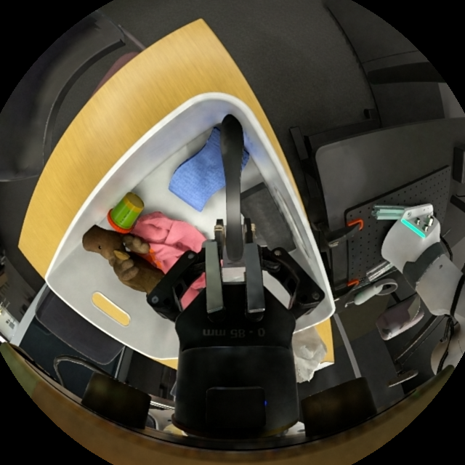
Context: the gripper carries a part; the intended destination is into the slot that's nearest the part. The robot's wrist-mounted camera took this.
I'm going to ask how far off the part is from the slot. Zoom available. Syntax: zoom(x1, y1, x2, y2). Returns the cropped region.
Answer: zoom(190, 190, 290, 290)
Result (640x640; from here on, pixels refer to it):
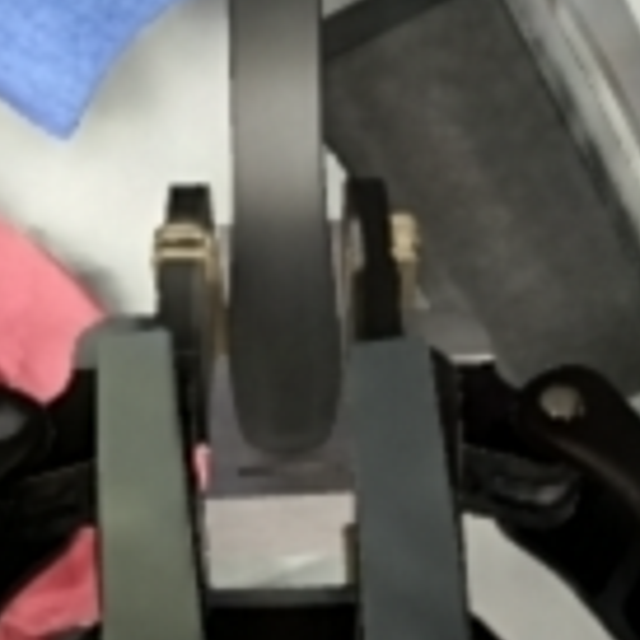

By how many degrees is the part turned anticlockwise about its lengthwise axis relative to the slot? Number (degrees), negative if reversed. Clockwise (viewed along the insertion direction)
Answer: -1

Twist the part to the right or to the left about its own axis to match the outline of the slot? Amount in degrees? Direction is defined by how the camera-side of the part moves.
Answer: right, 1 degree

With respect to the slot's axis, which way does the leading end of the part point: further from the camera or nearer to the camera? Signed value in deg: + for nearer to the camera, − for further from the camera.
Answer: -6

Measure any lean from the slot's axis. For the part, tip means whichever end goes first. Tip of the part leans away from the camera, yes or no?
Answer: Yes

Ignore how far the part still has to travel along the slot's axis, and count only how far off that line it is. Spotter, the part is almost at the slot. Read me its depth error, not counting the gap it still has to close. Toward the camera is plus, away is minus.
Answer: -3.3 mm

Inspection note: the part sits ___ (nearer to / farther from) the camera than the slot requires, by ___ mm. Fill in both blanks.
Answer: Farther from, 3.3 mm

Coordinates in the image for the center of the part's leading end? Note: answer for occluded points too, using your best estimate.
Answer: (287, 450)

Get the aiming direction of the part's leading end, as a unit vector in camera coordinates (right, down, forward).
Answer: [0.03, 0.78, 0.63]

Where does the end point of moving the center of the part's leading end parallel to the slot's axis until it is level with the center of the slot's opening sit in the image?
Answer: (287, 458)
